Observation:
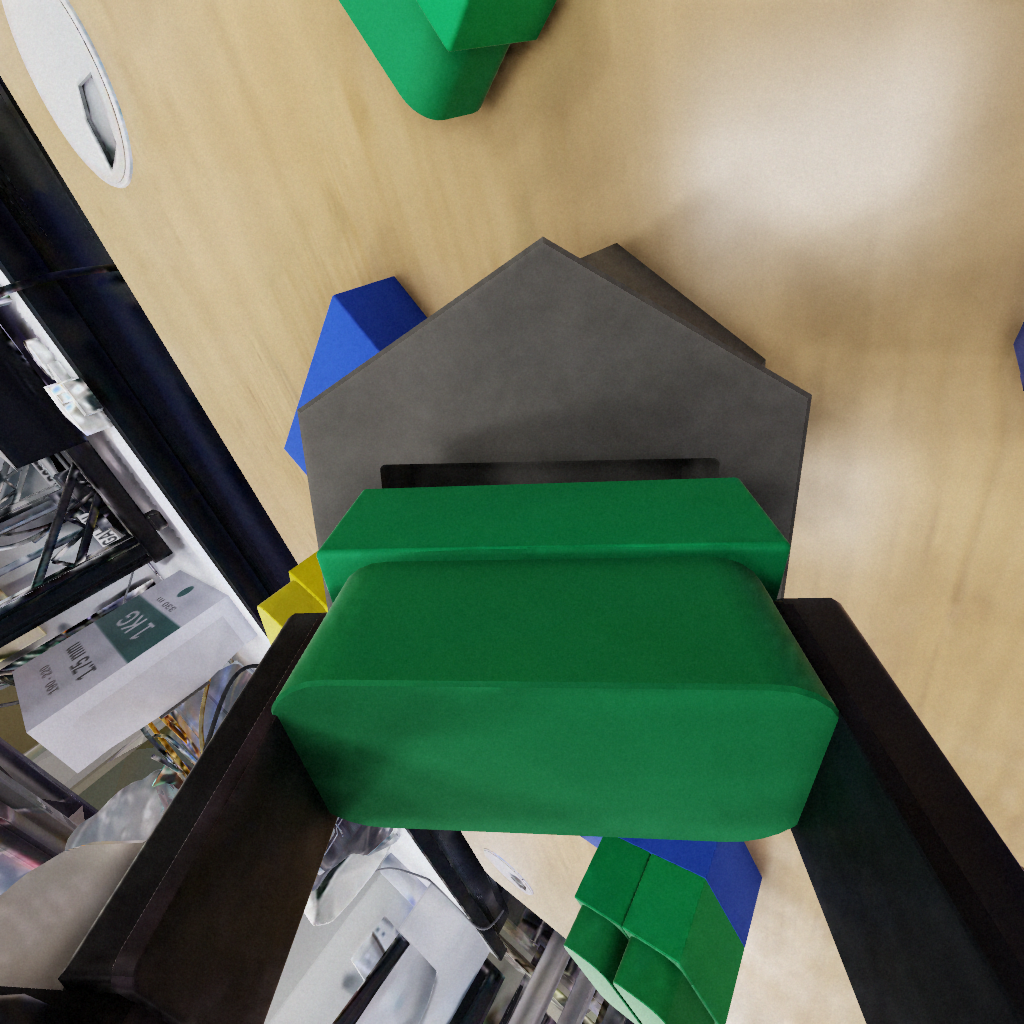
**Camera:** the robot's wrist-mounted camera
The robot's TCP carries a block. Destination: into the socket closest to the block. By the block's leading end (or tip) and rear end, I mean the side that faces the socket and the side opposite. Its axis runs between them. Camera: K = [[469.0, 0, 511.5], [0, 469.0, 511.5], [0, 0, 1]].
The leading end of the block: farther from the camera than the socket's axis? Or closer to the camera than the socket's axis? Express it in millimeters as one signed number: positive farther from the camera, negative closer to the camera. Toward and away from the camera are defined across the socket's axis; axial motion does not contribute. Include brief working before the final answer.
Leading end at (546, 559), socket at (546, 543)
Gap along the axis ≈ 9.6 mm
Pushed straight in, it lands at (546, 541)
Its miss has a component of 1.8 px closer to the camera
Scale that way ≈ 4.66 px/mm
Offset = 1.8 / 4.66 = 0.4 mm
Answer: -0.4

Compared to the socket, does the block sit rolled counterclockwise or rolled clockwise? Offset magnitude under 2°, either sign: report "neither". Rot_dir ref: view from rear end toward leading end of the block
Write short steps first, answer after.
Across its leading end, its midline runs from (379, 561) to (726, 556)
Matched to the socket, that would run from (379, 558) to (725, 559)
So it's rolled about 1° counterclockwise
Answer: neither

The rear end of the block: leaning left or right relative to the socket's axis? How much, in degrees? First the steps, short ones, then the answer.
Leading end at (546, 559)
30 mm back along its center line: (544, 697)
If it were straight, that would be at (548, 650)
The difference has a component of 5.5 px left
At about 8.04 px/mm, that's 5.5 / 8.04 = 0.7 mm
Its rear end leans asin(0.7 / 30) = 1° that way, so its leading end points right
Answer: left, 1°

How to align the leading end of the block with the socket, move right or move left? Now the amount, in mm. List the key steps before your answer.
Leading end at (546, 559), socket at (546, 543)
Gap along the axis ≈ 9.6 mm
Pushed straight in, it lands at (546, 541)
Its miss has a component of 0.2 px left
Scale that way ≈ 4.95 px/mm
Offset = 0.2 / 4.95 = 0.0 mm
Answer: 0.0 mm

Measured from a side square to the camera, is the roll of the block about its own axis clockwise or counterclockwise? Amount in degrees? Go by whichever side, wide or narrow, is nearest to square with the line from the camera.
counterclockwise, 3°

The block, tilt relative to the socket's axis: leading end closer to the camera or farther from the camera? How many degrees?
closer, 14°

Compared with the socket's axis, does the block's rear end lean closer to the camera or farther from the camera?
farther
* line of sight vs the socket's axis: 20°
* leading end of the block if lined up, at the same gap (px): (547, 561)
